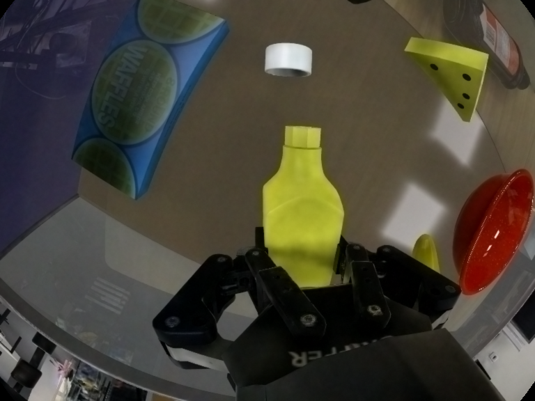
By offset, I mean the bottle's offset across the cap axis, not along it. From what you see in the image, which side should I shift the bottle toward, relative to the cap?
The left
